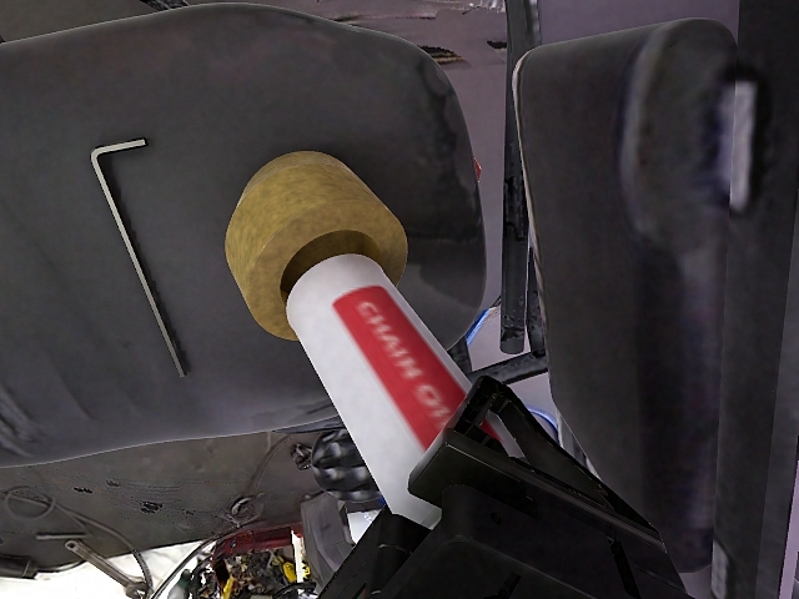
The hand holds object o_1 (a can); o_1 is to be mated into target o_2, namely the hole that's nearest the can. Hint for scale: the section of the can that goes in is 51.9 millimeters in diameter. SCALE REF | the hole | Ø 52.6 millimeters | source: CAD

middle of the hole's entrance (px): x=333, y=277
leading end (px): x=336, y=297
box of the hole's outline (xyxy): [280, 230, 382, 319]
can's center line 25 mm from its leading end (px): x=359, y=331
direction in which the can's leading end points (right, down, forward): [-0.49, -0.62, 0.61]
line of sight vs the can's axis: 47.8°
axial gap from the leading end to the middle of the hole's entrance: 3 mm
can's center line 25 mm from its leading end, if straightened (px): x=359, y=330
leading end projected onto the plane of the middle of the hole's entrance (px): x=333, y=292
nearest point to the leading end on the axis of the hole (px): x=336, y=281
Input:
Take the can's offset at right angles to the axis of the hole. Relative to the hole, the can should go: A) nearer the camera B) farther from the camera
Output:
A
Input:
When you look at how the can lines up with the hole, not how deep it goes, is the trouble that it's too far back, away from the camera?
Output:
Yes
